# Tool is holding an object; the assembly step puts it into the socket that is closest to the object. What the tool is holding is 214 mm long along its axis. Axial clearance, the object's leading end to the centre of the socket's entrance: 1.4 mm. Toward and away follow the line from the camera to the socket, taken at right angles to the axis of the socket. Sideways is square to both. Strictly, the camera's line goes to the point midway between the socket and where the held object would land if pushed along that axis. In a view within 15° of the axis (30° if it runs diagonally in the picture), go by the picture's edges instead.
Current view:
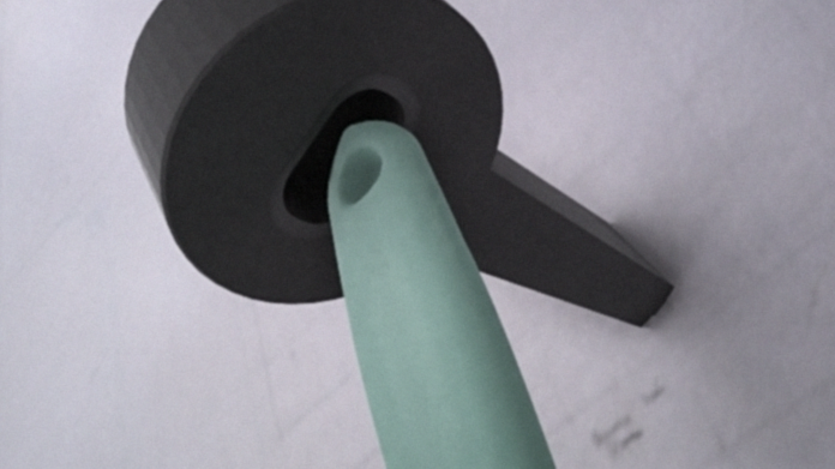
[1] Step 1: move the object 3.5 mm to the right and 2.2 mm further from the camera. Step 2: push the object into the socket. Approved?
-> Not yet. That move goes the wrong way. Swing the object's rear end 14° to the right and 6° nearer to the camera, pivoting on its leading end. Shift the object 3.5 mm to the left and 2.2 mm further from the camera. Then push it straight in.
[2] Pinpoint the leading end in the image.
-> (362, 136)
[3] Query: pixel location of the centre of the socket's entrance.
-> (344, 158)
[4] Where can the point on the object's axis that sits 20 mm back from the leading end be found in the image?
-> (402, 258)
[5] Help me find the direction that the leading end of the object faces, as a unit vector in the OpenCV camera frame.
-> [-0.25, -0.68, 0.69]
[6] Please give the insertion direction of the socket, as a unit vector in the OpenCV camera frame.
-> [-0.41, -0.48, 0.78]
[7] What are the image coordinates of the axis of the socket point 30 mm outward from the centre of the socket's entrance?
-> (451, 300)
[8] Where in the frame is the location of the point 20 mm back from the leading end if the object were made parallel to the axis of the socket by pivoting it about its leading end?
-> (433, 224)
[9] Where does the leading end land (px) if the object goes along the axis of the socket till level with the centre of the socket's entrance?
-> (358, 130)
